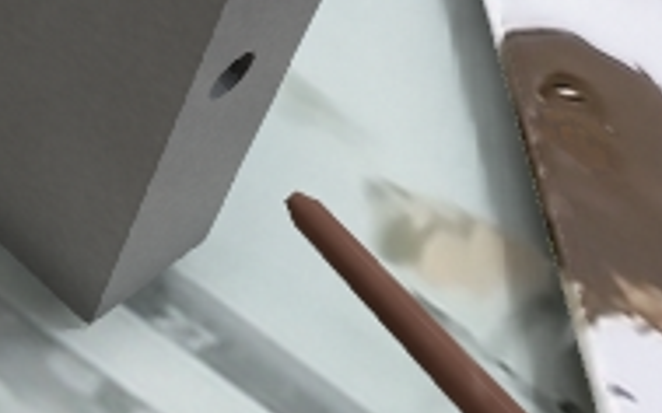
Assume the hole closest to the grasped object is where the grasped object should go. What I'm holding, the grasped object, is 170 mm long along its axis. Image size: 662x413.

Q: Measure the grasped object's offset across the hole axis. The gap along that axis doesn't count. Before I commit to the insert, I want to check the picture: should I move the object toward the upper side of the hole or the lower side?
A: Move it toward the upper side in the picture.
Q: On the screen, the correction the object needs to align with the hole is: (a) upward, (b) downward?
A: (a) upward
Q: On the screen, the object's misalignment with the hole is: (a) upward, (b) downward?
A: (b) downward
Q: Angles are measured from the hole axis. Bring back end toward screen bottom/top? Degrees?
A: Toward screen top, 3°
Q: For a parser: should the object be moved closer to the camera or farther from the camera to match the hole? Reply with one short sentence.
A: It should be moved farther from the camera.
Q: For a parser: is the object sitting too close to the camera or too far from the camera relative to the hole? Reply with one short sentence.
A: It is too close to the camera.
